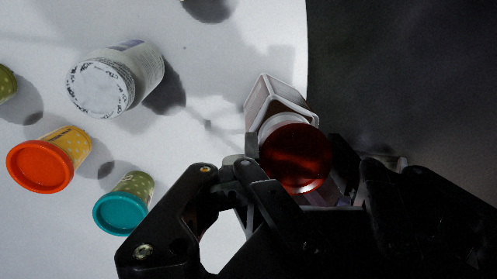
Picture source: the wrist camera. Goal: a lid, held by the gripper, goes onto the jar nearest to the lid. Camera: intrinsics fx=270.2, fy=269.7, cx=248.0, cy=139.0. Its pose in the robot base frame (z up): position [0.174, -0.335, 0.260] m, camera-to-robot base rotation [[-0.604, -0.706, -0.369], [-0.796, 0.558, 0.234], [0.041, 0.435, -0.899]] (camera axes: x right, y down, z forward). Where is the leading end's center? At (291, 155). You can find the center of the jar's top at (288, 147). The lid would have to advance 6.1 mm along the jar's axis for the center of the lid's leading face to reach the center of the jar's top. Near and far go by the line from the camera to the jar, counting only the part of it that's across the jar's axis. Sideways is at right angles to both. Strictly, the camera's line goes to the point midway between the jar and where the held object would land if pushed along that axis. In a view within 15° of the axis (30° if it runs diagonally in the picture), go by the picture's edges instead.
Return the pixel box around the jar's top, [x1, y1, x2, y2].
[259, 120, 318, 172]
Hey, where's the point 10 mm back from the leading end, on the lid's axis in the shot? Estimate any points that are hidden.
(295, 159)
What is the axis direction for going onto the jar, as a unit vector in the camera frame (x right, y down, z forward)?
[-0.04, -0.44, 0.90]
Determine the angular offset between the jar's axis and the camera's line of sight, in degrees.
30°
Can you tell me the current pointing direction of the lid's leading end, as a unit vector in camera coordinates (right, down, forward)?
[-0.04, -0.18, 0.98]
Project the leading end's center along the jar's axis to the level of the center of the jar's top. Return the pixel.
(289, 150)
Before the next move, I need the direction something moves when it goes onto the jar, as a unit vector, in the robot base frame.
[0.00, 0.00, -1.00]
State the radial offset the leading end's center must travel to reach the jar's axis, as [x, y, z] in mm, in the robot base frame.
[2.1, -0.6, 0.0]
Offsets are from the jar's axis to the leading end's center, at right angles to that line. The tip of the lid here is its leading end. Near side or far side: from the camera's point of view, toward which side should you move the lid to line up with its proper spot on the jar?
Near side
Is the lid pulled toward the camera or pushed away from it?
pushed
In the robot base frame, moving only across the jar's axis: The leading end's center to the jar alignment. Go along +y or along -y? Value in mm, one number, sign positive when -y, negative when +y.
0.6
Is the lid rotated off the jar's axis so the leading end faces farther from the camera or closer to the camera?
farther
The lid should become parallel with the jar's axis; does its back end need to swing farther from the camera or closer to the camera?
farther
